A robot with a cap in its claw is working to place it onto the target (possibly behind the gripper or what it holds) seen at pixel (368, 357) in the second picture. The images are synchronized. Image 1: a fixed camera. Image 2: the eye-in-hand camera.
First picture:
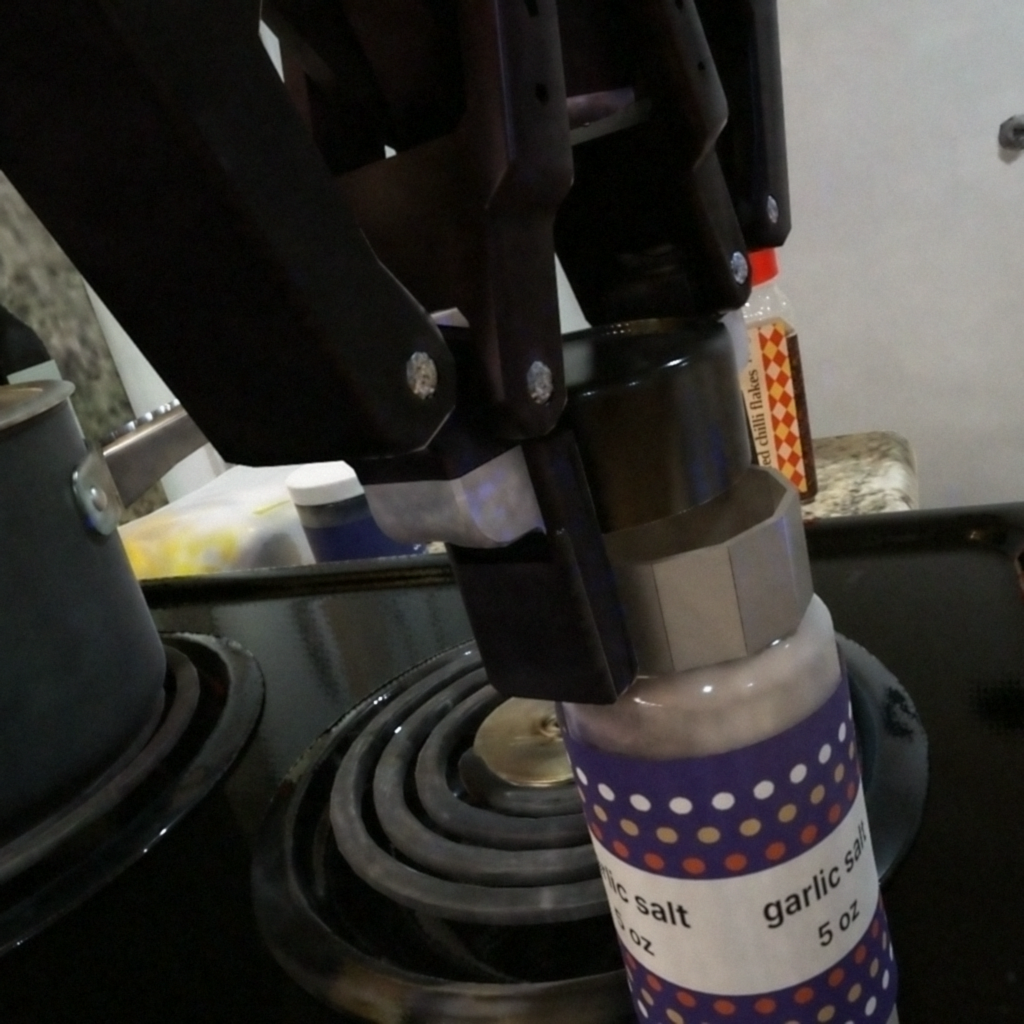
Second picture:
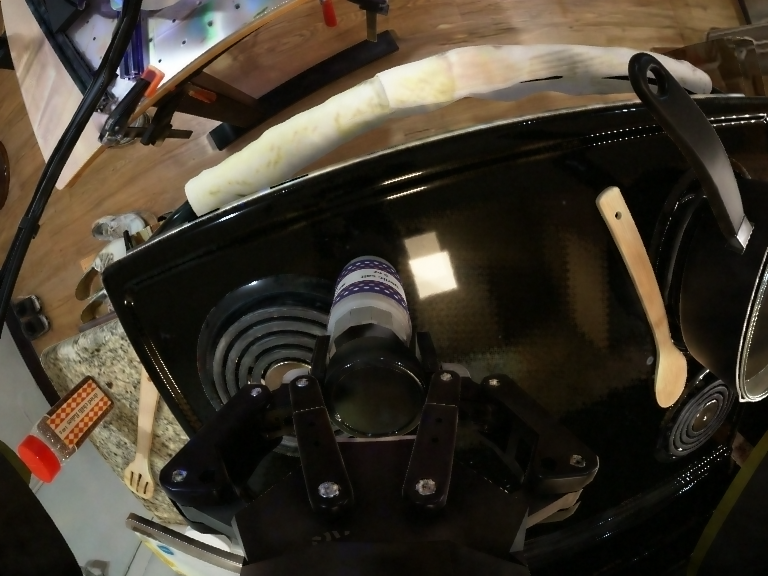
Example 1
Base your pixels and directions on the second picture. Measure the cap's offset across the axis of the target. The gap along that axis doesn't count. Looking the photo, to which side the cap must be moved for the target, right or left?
Left

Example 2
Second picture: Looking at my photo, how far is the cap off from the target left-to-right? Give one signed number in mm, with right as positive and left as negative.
+3 mm

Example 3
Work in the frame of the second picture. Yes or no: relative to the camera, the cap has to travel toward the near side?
Yes
